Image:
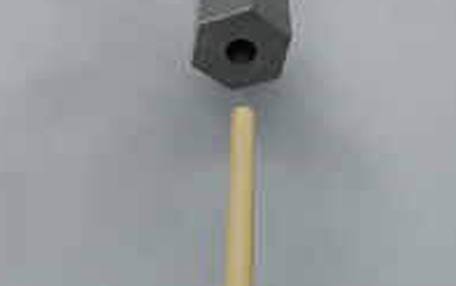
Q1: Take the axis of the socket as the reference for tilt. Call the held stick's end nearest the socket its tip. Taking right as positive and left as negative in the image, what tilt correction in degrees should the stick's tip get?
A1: -2°
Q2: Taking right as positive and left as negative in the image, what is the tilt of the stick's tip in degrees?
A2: 2°
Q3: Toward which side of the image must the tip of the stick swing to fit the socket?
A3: Left
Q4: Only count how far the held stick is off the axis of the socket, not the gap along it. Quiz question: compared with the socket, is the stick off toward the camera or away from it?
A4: Away from it
